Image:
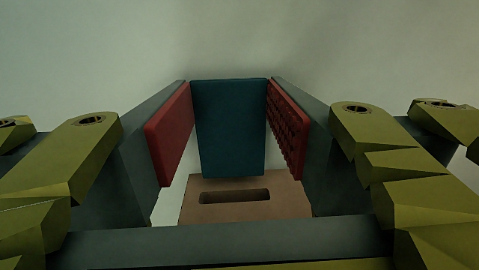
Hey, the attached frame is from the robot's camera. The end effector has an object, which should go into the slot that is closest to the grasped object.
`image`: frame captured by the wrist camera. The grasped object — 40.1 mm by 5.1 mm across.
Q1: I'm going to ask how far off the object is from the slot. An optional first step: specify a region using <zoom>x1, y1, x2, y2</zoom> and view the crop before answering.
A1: <zoom>120, 0, 340, 220</zoom>
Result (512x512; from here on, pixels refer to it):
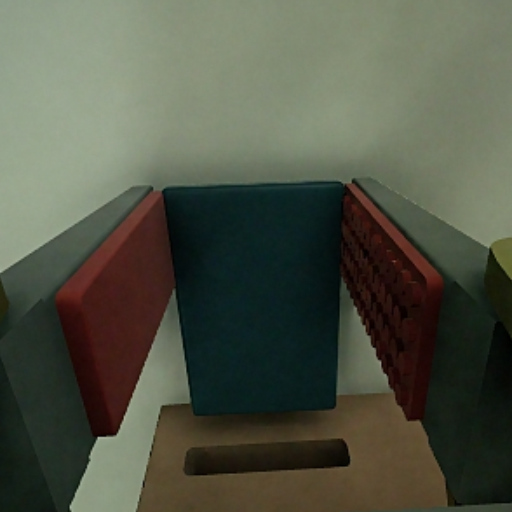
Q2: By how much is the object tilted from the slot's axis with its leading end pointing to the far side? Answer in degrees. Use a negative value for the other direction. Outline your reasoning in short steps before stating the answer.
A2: Leading end at (264, 409)
50 mm back along its center line: (255, 237)
If it were straight, that would be at (255, 244)
The difference has a component of 8.3 px to the far side
At about 1.76 px/mm, that's 8.3 / 1.76 = 4.7 mm
Its tail end leans asin(4.7 / 50) = 5° that way, so its leading end points to the near side
Answer: -5
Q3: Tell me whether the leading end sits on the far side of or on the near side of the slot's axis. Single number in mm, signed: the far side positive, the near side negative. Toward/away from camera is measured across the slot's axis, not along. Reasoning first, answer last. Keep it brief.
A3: Leading end at (264, 409), slot at (267, 456)
Gap along the axis ≈ 7.6 mm
Pushed straight in, it lands at (265, 428)
Its miss has a component of 28.2 px to the far side
Scale that way ≈ 2.75 px/mm
Offset = 28.2 / 2.75 = 10.3 mm
Answer: 10.3
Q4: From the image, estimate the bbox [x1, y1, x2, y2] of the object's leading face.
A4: [192, 400, 336, 418]
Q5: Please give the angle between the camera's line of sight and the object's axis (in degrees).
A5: 51
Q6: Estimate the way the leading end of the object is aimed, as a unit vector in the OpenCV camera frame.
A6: [0.03, 0.89, 0.45]
